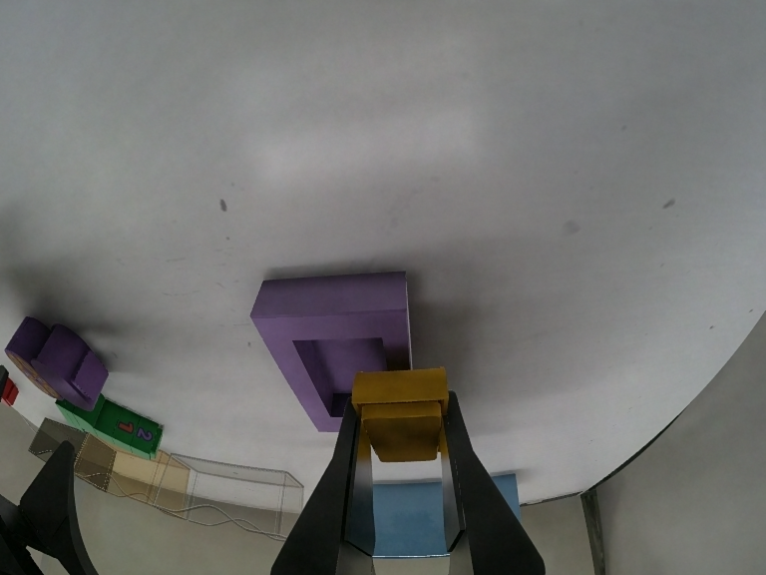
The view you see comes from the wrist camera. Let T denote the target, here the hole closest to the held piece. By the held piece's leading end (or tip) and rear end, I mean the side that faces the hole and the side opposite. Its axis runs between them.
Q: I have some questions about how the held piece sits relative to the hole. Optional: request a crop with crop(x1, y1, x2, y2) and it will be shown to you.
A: crop(270, 190, 590, 510)
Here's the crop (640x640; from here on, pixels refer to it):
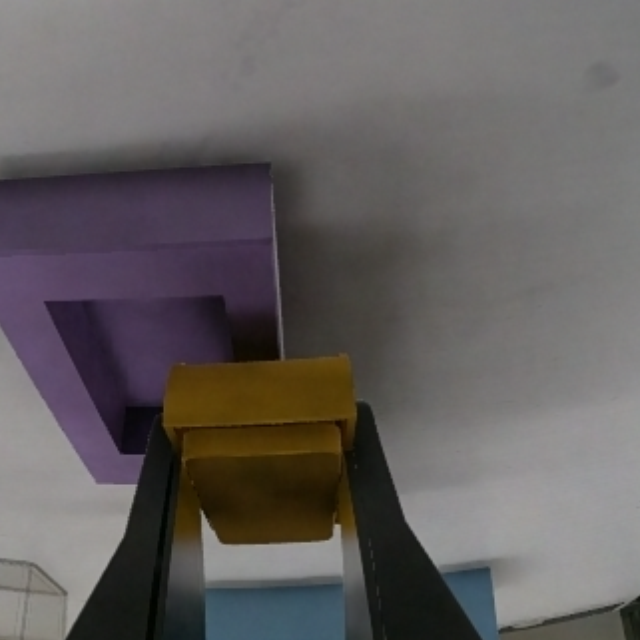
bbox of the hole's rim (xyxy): [43, 295, 250, 454]
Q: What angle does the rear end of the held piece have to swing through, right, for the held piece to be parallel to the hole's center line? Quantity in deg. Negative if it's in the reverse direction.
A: -0.9
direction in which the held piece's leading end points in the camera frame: [0.01, -0.72, 0.69]
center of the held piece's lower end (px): (267, 403)
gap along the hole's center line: 1.3 mm
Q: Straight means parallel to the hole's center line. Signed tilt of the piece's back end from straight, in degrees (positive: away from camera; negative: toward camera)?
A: +2.9°
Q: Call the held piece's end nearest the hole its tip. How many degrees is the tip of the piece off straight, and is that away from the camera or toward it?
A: 2.9°, toward the camera
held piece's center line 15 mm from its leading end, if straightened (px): (268, 465)
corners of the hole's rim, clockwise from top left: (43, 300), (223, 295), (250, 453), (120, 454)
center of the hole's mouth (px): (161, 390)
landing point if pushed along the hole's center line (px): (267, 398)
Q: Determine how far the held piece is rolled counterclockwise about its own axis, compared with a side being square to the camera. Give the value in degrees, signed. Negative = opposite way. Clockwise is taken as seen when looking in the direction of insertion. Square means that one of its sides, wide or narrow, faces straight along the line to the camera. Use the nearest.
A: +2.6
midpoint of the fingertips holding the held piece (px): (268, 447)
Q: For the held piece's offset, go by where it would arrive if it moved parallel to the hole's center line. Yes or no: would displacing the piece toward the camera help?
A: Yes
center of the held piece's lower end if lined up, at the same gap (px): (161, 395)
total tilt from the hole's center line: 3.0°
